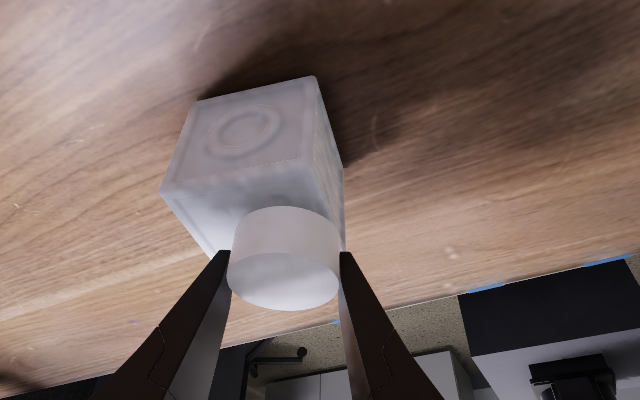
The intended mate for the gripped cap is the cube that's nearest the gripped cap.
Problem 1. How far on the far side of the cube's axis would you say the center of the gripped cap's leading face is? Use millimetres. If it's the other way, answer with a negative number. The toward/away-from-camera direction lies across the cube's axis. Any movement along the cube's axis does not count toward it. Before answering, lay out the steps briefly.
Leading end at [287, 239], cube at [259, 229]
Gap along the axis ≈ 5.5 mm
Pushed straight on, it lands at [288, 227]
Its miss has a component of 4.9 px closer to the camera
Scale that way ≈ 1.74 px/mm
Offset = 4.9 / 1.74 = 2.8 mm
Answer: -2.8
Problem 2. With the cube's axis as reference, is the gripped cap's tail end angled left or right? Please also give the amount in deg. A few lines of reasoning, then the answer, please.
Leading end at [287, 239]
10 mm back along its center line: [285, 264]
If it were straight, that would be at [285, 263]
The difference has a component of 0.4 px left
At about 3.01 px/mm, that's 0.4 / 3.01 = 0.1 mm
Its tail end leans asin(0.1 / 10) = 1° that way, so its leading end points right
Answer: Left, 1°
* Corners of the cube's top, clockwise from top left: [154, 191], [311, 163], [347, 260], [222, 277]
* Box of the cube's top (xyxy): [154, 163, 347, 277]
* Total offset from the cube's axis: 10.6 mm
